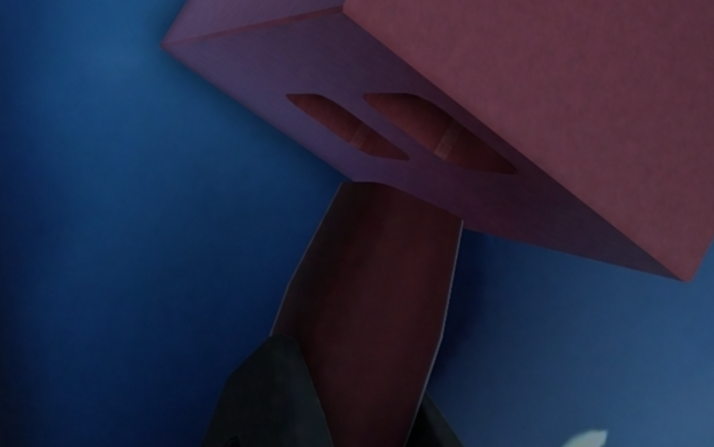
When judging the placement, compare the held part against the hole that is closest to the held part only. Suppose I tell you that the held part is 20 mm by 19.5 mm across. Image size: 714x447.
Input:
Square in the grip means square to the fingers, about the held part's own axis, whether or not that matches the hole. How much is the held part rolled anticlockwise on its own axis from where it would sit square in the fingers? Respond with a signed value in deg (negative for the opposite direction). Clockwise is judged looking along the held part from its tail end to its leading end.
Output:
1

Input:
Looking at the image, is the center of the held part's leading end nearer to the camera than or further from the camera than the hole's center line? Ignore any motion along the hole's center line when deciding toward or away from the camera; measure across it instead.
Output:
Further

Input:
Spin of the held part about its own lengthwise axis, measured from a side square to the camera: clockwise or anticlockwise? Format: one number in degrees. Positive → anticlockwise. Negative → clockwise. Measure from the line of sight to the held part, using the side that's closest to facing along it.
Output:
-29

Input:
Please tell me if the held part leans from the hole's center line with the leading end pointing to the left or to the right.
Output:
Left

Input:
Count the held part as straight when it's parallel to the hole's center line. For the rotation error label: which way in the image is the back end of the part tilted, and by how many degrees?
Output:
Right, 11°
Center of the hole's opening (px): (438, 133)
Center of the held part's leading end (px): (401, 201)
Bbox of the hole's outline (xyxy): [353, 92, 529, 177]
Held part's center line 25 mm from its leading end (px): (346, 360)
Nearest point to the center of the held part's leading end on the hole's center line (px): (401, 198)
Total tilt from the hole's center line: 11°
